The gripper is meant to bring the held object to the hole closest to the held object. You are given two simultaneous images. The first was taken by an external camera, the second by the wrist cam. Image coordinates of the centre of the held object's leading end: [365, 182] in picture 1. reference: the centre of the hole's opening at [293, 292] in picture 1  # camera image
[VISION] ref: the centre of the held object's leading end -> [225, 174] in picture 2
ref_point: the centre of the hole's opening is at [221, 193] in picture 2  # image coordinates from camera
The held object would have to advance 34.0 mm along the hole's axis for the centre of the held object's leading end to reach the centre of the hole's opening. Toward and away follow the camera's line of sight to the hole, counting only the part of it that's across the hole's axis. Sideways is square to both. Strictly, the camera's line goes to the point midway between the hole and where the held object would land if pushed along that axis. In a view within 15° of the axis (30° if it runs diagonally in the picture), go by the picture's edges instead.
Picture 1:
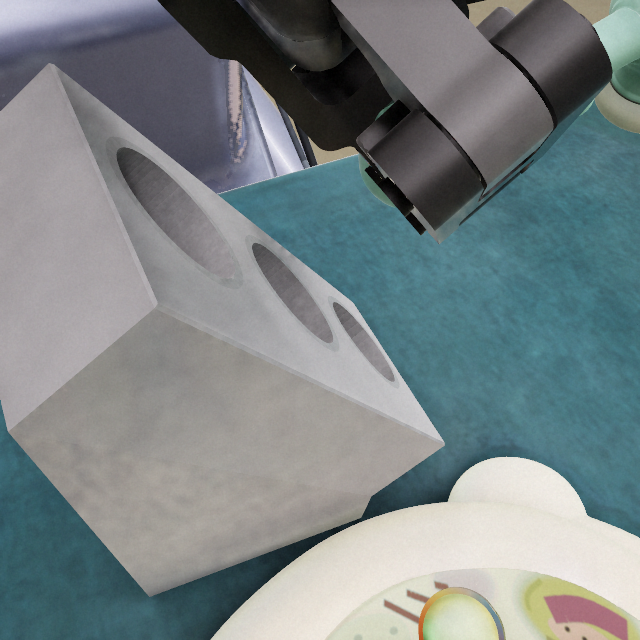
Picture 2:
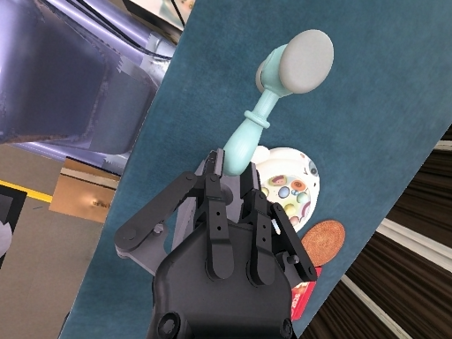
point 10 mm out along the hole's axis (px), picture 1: [321, 270]
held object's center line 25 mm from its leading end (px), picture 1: [441, 140]
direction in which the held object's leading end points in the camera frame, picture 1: [-0.86, 0.49, -0.11]
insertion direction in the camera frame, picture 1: [-0.77, 0.60, 0.20]
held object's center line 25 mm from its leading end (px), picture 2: [236, 155]
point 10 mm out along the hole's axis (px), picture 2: [225, 189]
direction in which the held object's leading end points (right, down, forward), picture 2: [-0.47, 0.81, 0.36]
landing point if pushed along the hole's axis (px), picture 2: [212, 189]
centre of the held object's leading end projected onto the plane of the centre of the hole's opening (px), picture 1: [272, 258]

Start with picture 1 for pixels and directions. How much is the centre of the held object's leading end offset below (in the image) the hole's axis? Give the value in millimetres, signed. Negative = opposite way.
-11

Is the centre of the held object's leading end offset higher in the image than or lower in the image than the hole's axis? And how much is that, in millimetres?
higher, 11 mm

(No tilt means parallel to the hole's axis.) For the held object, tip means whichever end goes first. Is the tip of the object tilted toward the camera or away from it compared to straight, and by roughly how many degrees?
Toward the camera, 17.3°

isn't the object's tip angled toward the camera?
yes

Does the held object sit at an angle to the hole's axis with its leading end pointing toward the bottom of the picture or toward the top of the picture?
up

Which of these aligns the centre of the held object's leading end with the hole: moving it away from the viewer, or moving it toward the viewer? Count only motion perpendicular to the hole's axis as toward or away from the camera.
toward

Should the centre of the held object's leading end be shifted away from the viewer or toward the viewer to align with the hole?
toward
